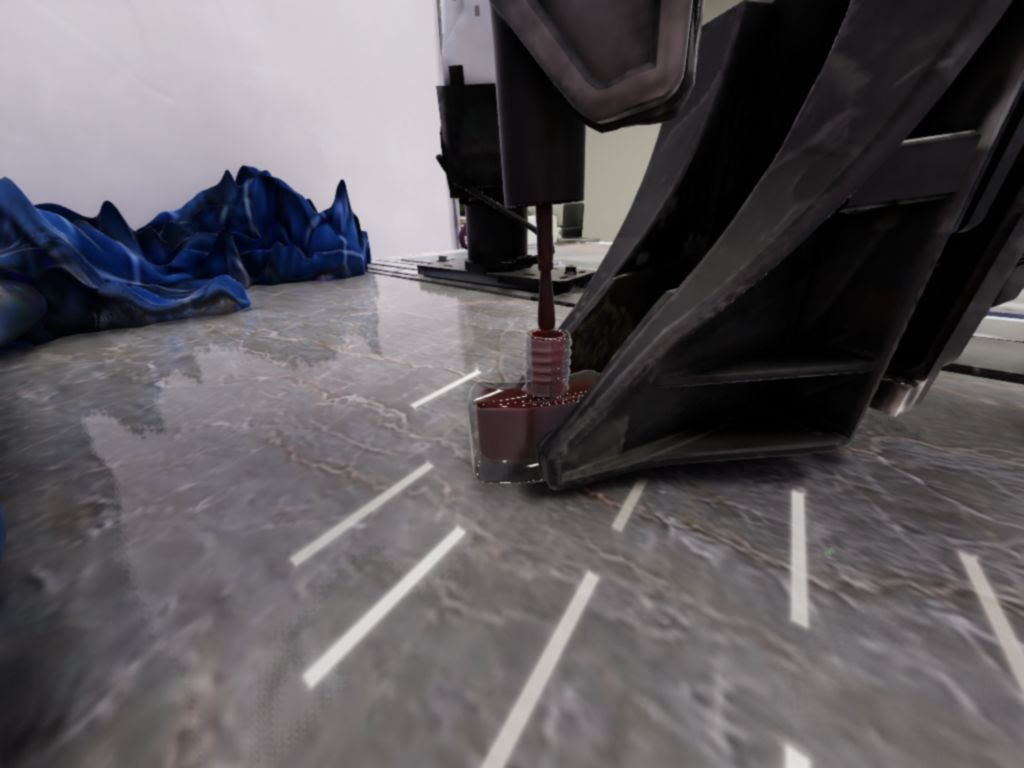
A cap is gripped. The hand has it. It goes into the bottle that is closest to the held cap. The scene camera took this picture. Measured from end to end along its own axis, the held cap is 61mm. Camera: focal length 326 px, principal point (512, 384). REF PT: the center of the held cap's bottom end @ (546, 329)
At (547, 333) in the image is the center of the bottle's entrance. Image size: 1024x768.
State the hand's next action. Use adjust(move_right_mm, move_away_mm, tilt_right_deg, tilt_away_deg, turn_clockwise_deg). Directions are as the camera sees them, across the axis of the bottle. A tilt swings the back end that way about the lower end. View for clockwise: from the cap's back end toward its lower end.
adjust(0.3, 4.6, 4, 0, 0)
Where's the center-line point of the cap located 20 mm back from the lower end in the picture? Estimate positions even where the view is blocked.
(544, 232)
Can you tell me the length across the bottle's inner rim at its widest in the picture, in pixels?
30
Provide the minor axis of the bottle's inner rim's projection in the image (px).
10
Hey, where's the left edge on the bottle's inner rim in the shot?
(532, 333)
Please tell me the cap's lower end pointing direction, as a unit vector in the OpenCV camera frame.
[0.07, 0.89, 0.45]
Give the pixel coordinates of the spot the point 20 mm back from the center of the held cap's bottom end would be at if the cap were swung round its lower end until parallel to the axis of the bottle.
(550, 232)
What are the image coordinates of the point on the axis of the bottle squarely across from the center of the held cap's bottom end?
(548, 323)
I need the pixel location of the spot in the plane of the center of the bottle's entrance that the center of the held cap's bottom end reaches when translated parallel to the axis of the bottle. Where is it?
(546, 340)
